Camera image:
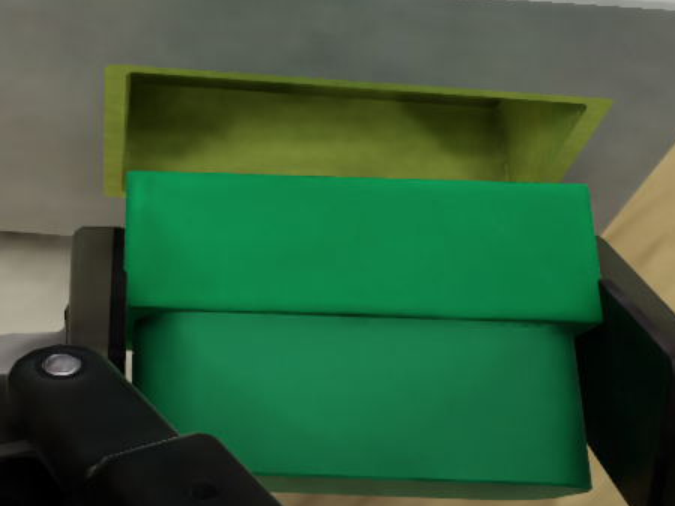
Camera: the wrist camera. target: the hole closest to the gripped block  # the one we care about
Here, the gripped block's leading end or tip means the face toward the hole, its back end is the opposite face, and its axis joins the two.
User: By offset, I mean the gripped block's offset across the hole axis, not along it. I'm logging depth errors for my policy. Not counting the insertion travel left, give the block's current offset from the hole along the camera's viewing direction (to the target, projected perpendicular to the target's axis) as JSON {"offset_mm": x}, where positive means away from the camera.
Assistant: {"offset_mm": -4.5}

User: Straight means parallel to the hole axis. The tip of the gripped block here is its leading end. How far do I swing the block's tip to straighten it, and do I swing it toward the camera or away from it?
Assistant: 12°, away from the camera

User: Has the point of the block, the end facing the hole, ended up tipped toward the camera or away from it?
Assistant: Toward the camera

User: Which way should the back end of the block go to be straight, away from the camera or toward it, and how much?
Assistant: Toward the camera, 12 degrees.
